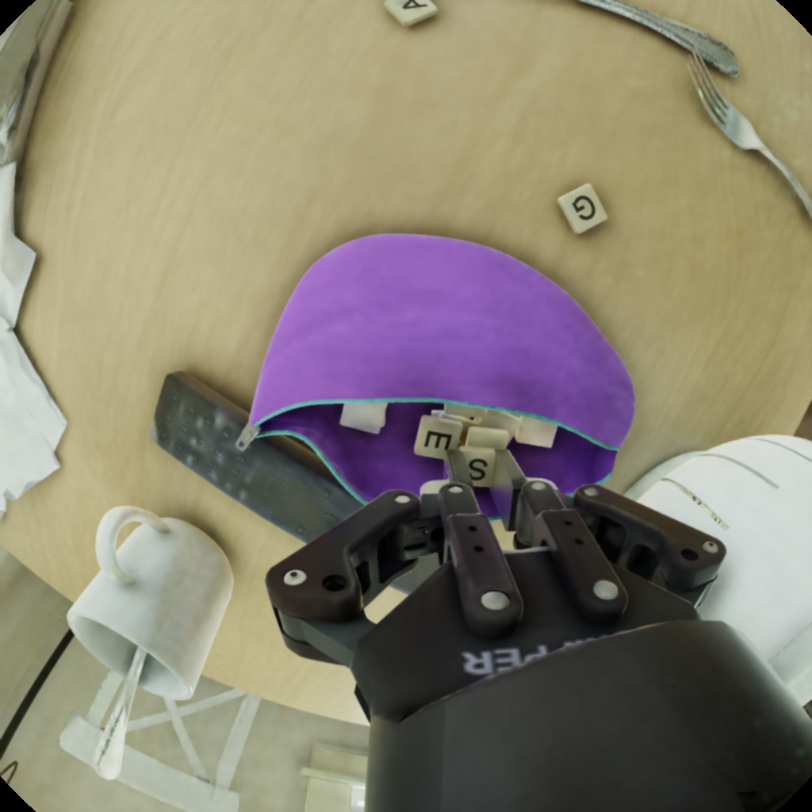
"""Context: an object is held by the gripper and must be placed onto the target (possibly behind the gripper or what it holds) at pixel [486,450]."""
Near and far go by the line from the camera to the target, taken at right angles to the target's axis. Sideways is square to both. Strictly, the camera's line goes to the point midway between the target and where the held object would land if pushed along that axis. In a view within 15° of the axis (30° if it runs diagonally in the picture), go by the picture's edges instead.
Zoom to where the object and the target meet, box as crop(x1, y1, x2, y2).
crop(420, 410, 530, 520)
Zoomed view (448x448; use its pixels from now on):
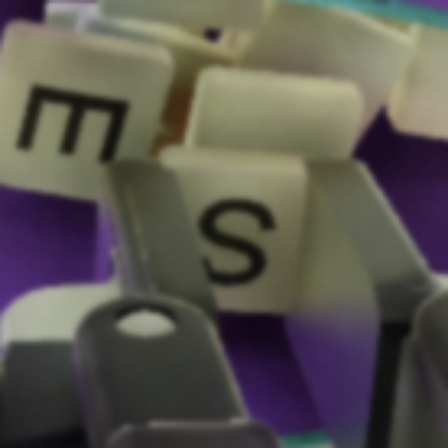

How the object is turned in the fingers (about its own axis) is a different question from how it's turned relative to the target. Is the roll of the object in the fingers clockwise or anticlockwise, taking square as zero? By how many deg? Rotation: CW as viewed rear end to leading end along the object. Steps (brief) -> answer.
Across its leading end, its midline runs from (145,215) to (307,227)
Square in the fingers, that would run from (144,221) to (308,220)
So it's rolled about 5° clockwise
Answer: 5 deg clockwise

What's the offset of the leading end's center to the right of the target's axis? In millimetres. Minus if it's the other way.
-6.7

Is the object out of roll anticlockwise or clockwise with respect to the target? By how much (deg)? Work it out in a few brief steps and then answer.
Across its leading end, its midline runs from (145,215) to (307,227)
Matched to the target, that would run from (145,214) to (306,228)
So it's rolled about 1° anticlockwise
Answer: 1 deg anticlockwise

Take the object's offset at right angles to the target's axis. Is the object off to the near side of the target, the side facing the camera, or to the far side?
far

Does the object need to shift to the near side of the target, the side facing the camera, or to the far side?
near
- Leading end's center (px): (227,221)
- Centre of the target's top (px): (270,164)
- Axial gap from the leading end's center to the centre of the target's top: 2.3 mm
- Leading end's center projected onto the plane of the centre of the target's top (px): (224,211)
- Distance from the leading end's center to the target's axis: 7.8 mm
